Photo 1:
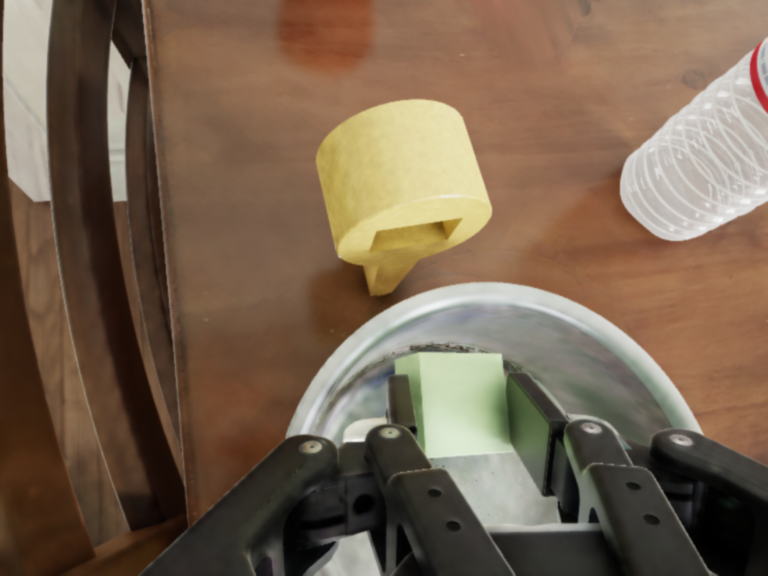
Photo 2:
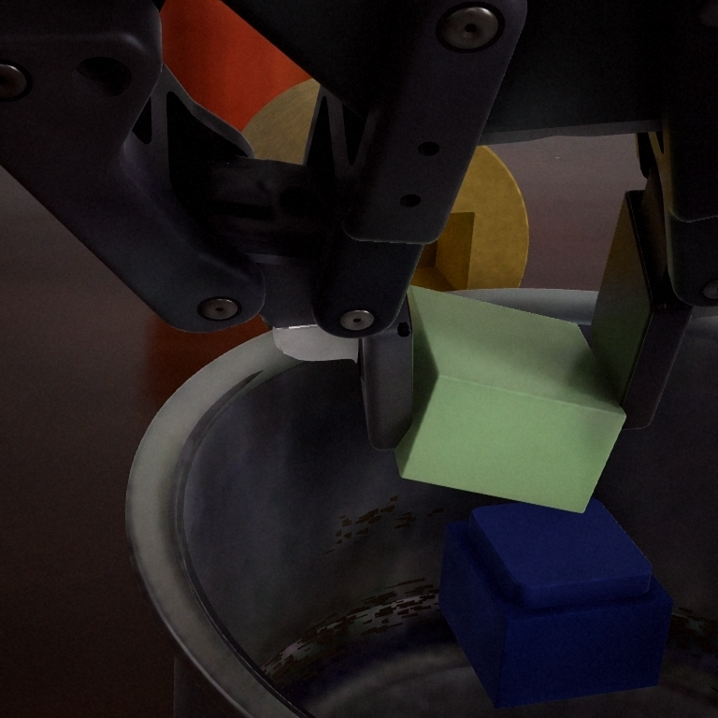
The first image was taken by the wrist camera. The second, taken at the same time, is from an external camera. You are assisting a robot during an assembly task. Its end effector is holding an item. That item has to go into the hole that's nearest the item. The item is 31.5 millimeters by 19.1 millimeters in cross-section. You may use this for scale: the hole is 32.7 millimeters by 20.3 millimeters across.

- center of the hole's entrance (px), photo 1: (414, 235)
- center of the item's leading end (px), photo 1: (447, 356)
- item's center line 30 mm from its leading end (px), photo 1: (454, 448)
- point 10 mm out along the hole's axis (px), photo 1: (421, 260)
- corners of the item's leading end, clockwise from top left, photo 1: (394, 360), (418, 351), (502, 353), (471, 361)
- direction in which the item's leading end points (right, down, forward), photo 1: [-0.04, -0.96, 0.27]
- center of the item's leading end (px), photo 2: (476, 350)
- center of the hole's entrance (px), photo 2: (396, 261)
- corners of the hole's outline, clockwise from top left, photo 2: (322, 219), (475, 211), (465, 301), (317, 312)
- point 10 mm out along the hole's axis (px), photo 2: (412, 281)
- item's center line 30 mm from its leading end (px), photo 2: (511, 441)
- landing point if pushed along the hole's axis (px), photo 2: (392, 250)
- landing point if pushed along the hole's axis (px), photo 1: (413, 233)

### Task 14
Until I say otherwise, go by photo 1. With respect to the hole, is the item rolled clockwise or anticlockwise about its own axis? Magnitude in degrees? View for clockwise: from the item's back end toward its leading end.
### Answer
clockwise, 13°

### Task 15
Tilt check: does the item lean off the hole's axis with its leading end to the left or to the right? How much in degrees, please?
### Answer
right, 11°

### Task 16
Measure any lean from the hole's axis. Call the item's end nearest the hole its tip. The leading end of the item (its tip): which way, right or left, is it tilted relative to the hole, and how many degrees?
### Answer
Right, 11°

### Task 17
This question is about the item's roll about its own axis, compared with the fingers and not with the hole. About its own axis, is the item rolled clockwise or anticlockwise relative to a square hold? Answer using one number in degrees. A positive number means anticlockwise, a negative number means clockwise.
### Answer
-20

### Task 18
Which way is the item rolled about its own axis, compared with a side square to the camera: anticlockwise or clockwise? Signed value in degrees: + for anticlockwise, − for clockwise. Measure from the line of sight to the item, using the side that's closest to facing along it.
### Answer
-31

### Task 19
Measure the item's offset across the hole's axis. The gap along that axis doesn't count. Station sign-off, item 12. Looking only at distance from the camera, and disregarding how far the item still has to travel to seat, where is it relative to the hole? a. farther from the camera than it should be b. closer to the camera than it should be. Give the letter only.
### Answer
b

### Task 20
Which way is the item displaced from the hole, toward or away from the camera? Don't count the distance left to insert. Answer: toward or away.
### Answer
toward

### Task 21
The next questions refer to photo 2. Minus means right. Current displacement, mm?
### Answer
0.8 mm

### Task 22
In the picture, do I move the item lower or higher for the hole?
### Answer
Move it lower in the picture.

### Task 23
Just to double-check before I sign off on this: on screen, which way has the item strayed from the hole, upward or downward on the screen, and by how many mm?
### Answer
Upward, 2.6 mm
